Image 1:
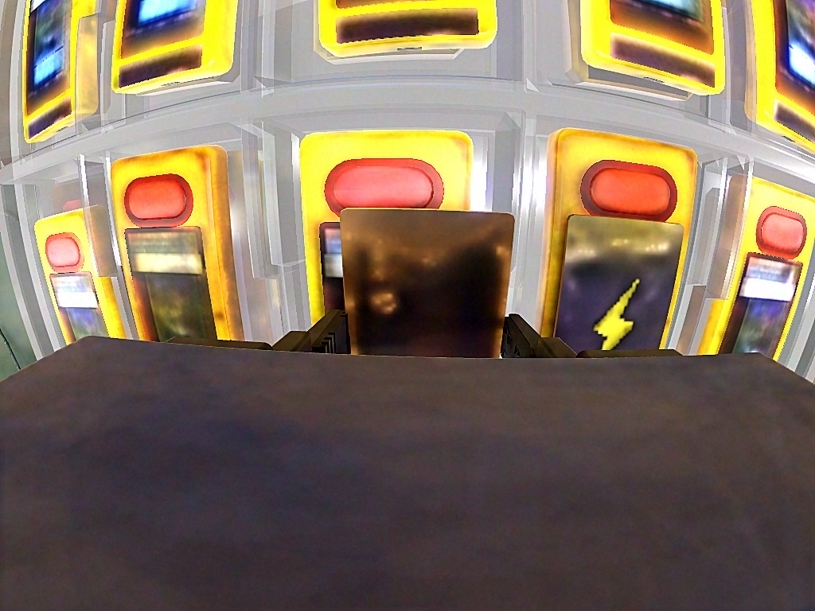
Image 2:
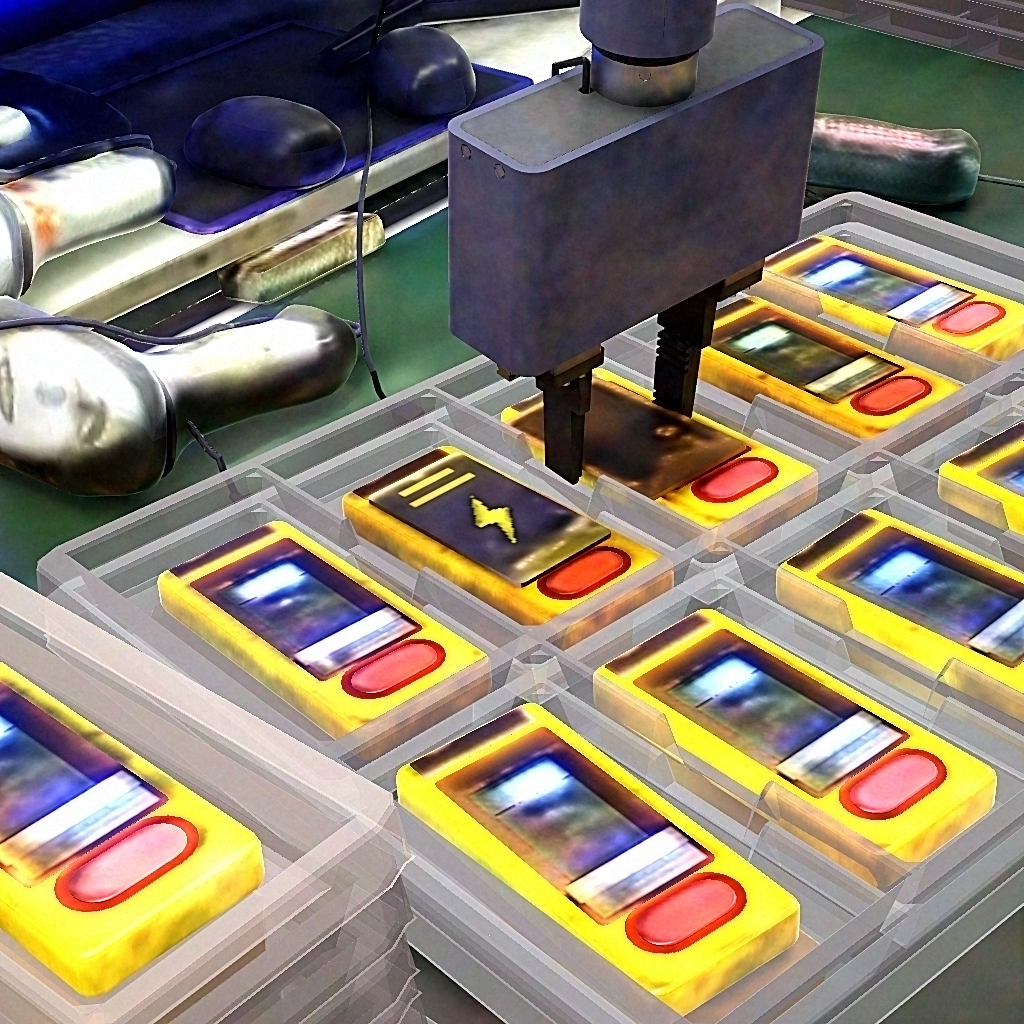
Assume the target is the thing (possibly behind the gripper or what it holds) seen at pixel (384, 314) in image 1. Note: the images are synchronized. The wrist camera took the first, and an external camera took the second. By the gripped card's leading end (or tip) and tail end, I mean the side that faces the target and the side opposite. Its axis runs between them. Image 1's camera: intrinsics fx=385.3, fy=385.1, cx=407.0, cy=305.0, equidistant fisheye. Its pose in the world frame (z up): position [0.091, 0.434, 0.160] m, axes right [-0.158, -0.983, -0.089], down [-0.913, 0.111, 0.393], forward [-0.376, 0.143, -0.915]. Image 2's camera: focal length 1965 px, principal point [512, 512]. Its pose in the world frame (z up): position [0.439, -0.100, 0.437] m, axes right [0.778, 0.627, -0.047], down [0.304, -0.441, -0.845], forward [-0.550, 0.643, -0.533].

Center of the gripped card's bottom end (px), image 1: [424, 332]
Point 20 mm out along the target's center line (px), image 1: [375, 341]
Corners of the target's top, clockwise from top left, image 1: [296, 134], [473, 132], [452, 448], [325, 439]
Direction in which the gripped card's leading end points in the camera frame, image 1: [0.07, -0.42, 0.91]
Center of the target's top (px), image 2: [654, 439]
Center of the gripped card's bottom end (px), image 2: [621, 438]
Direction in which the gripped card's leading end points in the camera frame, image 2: [0.07, 0.85, 0.53]
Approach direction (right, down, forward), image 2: [0.05, 0.84, 0.53]
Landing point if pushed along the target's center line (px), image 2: [621, 449]
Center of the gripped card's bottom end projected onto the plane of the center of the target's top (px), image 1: [425, 325]
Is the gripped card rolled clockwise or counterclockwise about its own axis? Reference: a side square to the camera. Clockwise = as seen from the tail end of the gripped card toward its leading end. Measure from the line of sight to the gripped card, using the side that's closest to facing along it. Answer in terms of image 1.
Counterclockwise
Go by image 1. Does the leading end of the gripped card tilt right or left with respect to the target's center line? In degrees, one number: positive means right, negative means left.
-1
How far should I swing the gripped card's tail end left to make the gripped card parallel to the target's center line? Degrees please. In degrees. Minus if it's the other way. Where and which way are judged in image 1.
1
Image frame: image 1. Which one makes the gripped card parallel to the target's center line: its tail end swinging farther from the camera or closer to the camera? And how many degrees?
Closer, 1°
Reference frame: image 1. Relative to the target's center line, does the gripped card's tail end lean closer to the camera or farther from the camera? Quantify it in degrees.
Farther, 1°
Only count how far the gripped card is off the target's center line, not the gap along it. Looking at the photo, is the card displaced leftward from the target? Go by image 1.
No
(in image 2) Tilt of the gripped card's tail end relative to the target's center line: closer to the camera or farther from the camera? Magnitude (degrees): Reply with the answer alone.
0°
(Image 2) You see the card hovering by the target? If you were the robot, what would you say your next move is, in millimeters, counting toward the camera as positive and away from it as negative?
-8 mm
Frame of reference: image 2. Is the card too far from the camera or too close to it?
Too close to the camera, by 8 mm.
